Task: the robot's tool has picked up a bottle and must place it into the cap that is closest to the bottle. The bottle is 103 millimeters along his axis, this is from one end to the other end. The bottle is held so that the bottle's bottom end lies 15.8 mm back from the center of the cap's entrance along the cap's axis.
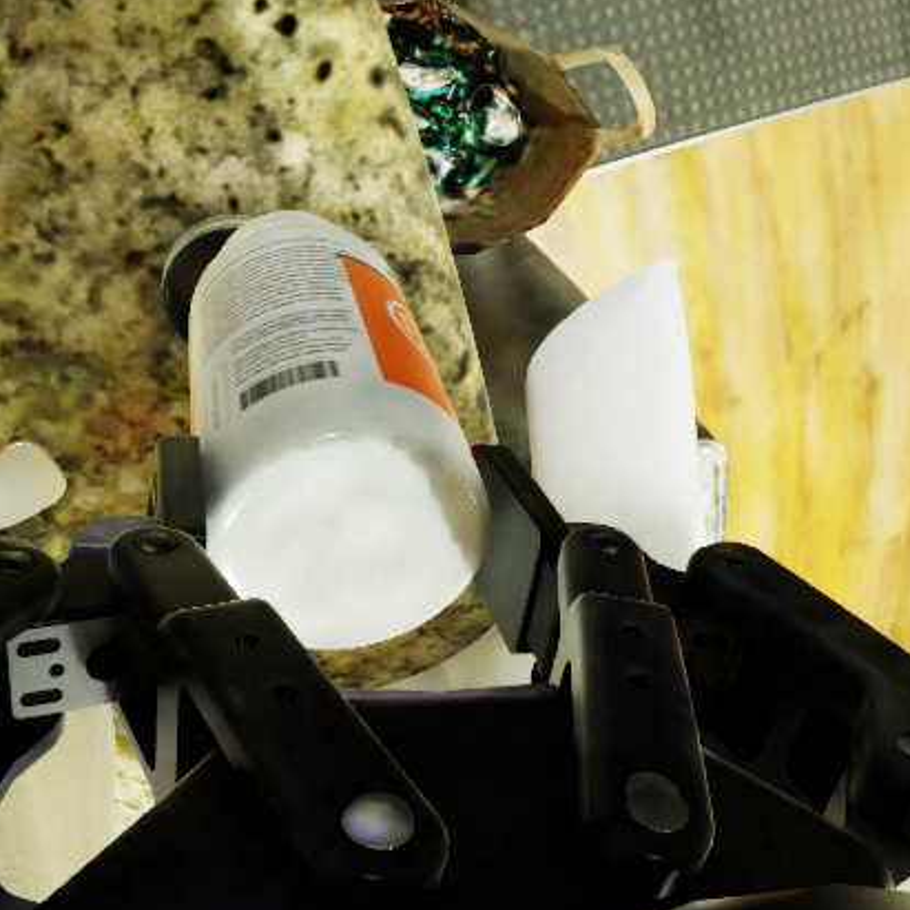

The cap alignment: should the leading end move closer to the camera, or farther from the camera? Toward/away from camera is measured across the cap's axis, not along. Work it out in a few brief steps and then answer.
Leading end at [286, 277], cap at [234, 296]
Gap along the axis ≈ 15.8 mm
Pushed straight in, it lands at [281, 256]
Its miss has a component of 31.1 px closer to the camera
Scale that way ≈ 3.42 px/mm
Offset = 31.1 / 3.42 = 9.1 mm
Final answer: farther
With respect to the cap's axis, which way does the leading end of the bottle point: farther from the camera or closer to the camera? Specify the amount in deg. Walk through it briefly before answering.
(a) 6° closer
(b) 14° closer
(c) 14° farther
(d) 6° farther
If it were straight, the bottle would be seen about 21° from end-on
It's seen about 27° from end-on
Its back end leans 27 - 21 = 6° farther from the camera, so its leading end points closer to the camera
Final answer: a
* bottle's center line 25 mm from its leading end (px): [297, 324]
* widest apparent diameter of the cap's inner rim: 135 px
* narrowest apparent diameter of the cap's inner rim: 124 px
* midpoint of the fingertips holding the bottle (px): [331, 482]
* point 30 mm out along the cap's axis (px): [239, 341]
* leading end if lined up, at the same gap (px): [236, 319]
